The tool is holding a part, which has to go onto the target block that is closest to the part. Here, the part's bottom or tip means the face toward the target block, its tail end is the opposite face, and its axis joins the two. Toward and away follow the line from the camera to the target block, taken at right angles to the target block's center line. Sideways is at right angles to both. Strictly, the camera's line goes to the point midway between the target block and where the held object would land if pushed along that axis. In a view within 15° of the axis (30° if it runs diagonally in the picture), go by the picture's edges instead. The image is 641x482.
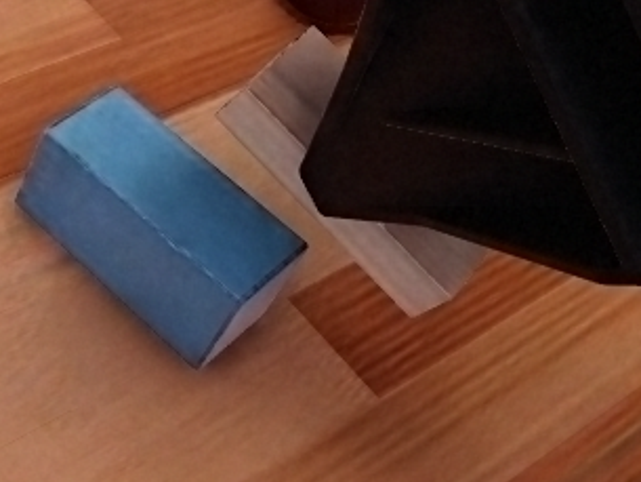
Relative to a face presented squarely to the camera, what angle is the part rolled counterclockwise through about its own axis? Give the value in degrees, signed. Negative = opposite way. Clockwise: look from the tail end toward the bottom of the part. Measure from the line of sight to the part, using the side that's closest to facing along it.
10.2
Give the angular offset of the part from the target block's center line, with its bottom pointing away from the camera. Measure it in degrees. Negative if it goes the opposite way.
10.2
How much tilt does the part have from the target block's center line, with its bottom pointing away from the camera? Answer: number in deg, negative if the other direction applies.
10.2
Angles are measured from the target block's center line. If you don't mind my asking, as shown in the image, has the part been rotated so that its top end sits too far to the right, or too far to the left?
Its top end sits 13.8° too far to the right.
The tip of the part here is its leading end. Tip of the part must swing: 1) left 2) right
2
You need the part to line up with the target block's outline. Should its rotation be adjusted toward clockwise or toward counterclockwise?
It should be adjusted toward clockwise.
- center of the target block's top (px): (175, 185)
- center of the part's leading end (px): (342, 180)
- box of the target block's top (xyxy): [41, 80, 314, 305]
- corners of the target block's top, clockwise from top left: (41, 127), (116, 80), (314, 244), (242, 305)
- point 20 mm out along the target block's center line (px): (205, 127)
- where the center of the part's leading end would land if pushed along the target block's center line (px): (314, 221)
